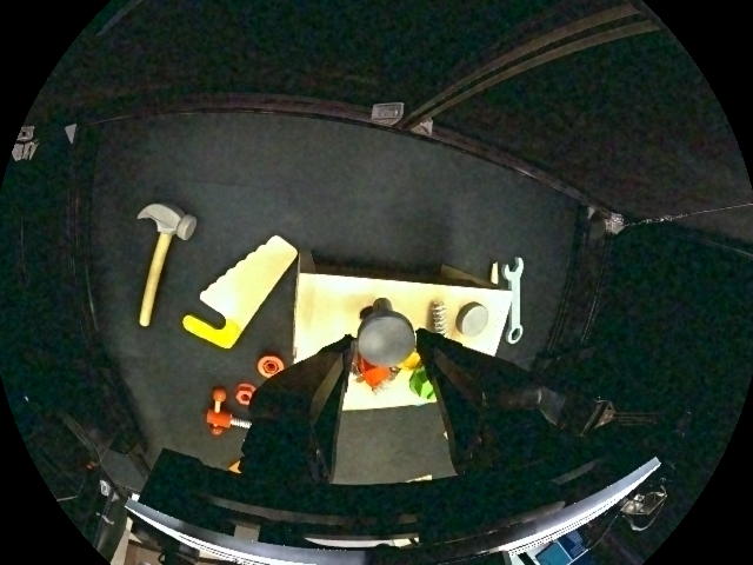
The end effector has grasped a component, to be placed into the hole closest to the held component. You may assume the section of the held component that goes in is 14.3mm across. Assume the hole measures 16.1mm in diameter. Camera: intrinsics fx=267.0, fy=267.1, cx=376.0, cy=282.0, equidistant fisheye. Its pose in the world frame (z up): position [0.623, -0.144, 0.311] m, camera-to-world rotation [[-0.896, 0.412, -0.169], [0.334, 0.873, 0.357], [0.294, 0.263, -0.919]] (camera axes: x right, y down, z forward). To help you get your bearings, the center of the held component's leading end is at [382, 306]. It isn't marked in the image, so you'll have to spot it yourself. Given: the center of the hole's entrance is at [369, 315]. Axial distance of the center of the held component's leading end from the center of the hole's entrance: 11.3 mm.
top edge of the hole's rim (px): [369, 306]
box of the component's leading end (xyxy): [372, 297, 392, 315]
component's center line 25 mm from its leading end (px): [383, 320]
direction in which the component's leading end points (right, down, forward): [-0.02, -0.30, 0.96]
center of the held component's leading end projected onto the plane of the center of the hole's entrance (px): [377, 301]

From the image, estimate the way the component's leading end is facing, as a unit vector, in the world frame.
[-0.26, 0.08, -0.96]

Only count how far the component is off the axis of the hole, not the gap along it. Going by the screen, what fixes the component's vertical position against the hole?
Bring it lower

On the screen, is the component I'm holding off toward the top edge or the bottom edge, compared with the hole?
top

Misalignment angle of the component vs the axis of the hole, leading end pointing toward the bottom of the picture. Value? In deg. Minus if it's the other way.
-1.2

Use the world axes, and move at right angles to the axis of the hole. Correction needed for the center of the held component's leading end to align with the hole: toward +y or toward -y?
+y

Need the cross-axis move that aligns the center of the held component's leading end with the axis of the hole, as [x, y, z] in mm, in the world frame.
[10.2, 8.5, 0.0]

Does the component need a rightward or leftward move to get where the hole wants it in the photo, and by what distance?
Leftward, 6.6 mm

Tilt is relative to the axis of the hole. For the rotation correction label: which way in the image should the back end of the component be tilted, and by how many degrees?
Right, 15.9°

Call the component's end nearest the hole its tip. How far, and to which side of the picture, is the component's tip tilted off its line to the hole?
15.9° to the right

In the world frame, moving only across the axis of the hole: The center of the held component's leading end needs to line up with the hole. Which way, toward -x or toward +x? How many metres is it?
+x, 0.0102 m
